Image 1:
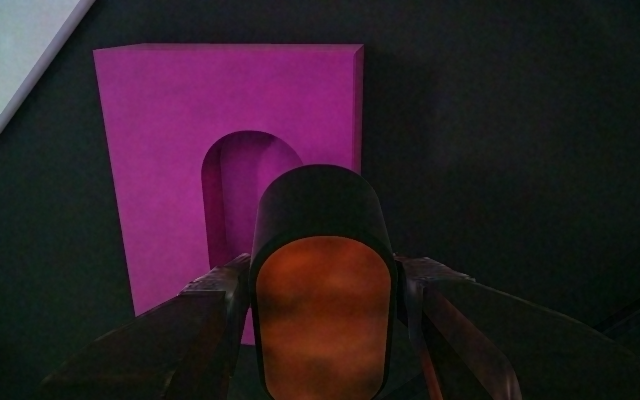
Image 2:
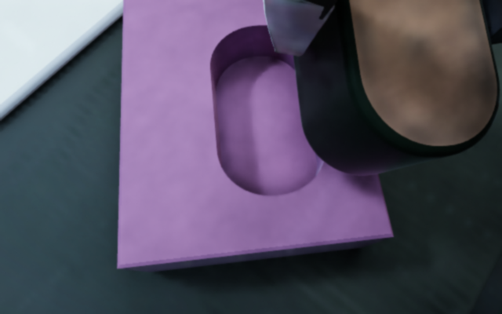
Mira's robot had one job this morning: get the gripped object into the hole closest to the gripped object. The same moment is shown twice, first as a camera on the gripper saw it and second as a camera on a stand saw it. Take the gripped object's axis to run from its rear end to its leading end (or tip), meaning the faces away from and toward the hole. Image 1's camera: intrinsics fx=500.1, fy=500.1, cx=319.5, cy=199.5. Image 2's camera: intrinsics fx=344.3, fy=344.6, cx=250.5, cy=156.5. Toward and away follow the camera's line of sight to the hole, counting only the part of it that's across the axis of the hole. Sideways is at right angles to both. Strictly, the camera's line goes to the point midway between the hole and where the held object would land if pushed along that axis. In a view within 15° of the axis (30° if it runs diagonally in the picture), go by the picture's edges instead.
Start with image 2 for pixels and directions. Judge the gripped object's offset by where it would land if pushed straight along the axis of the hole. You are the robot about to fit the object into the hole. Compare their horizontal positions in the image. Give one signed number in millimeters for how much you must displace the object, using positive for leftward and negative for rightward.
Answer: +24.7 mm

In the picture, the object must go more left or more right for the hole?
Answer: More left

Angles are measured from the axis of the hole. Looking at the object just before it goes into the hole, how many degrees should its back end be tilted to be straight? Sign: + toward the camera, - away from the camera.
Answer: -6°

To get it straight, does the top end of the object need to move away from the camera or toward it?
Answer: Away

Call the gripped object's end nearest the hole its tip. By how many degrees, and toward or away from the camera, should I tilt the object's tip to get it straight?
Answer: 6 degrees, toward the camera.

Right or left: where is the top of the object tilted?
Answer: right

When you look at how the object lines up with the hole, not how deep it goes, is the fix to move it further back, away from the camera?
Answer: No

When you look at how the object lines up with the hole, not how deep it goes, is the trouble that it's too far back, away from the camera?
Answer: Yes

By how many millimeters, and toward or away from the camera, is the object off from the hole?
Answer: 8.0 mm away from the camera.
